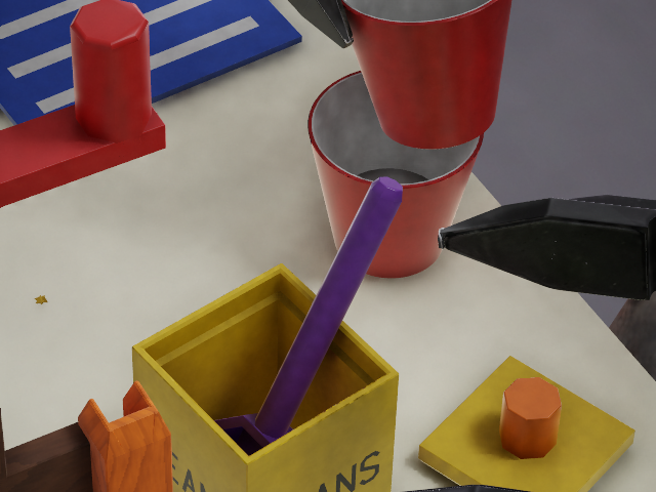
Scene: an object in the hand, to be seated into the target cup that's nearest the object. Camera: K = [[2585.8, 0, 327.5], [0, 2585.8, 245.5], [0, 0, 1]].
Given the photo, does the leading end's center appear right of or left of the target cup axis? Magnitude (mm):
right, 12.5 mm
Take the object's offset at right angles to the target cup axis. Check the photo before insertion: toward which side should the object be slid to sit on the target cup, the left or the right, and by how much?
The left, 12.5 mm
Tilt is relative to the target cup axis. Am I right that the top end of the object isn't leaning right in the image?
Yes
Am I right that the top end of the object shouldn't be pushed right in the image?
No
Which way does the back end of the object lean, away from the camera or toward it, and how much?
Away from the camera, 9 degrees.
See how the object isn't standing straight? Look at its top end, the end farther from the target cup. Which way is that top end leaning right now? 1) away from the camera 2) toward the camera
1
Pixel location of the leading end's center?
(437, 116)
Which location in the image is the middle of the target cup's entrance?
(395, 125)
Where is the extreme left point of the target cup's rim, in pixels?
(313, 119)
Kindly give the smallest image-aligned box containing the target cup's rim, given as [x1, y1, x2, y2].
[313, 69, 477, 183]
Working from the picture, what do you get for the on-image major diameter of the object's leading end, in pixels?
117 px
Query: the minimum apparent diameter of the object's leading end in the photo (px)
65 px
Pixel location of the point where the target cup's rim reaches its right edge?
(478, 130)
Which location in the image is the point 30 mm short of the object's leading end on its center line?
(429, 32)
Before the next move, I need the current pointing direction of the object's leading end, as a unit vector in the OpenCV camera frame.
[0.11, 0.80, 0.60]
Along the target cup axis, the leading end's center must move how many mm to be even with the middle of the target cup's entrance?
6.5 mm
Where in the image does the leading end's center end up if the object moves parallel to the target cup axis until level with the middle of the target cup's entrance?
(436, 131)
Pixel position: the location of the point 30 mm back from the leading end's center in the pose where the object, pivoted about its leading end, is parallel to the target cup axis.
(443, 42)
